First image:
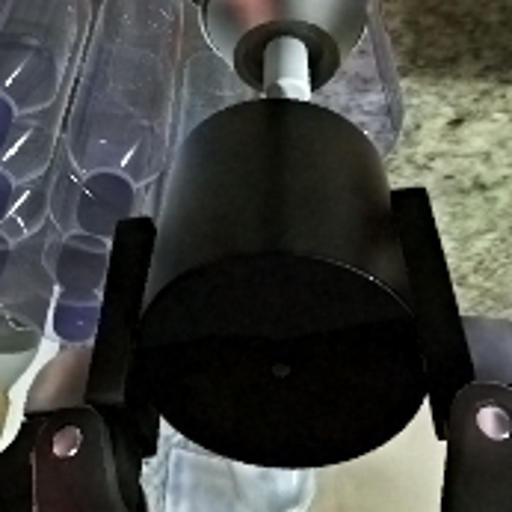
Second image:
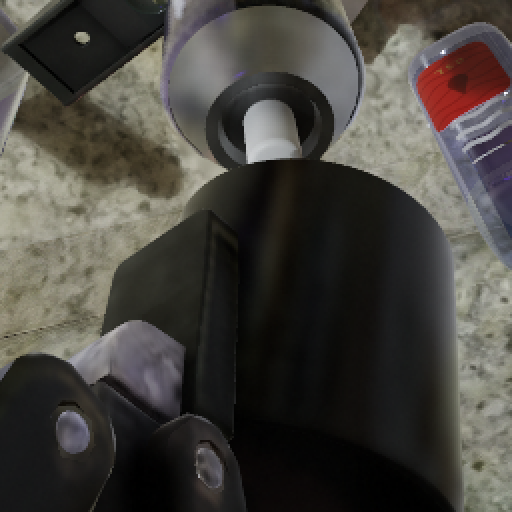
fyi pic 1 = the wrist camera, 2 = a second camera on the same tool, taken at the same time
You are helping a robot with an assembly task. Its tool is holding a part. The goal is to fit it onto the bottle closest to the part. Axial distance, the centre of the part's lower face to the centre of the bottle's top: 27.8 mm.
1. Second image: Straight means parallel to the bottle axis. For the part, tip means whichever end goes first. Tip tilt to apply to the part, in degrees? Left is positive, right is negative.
+15°
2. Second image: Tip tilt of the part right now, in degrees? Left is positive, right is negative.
-15°
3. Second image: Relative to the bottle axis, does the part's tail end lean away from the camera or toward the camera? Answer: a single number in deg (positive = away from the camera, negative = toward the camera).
+7
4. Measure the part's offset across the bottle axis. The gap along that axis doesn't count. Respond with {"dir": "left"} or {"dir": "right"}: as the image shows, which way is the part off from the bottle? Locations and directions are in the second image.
{"dir": "right"}
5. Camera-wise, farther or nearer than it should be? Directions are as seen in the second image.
Farther
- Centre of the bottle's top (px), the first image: (287, 96)
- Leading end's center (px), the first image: (277, 192)
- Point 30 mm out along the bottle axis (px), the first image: (292, 194)
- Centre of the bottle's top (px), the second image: (275, 164)
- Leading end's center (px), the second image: (311, 260)
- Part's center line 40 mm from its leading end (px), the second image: (281, 479)
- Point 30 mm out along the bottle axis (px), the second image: (290, 262)
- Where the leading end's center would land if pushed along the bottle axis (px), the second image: (294, 170)
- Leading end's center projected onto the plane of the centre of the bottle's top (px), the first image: (274, 103)
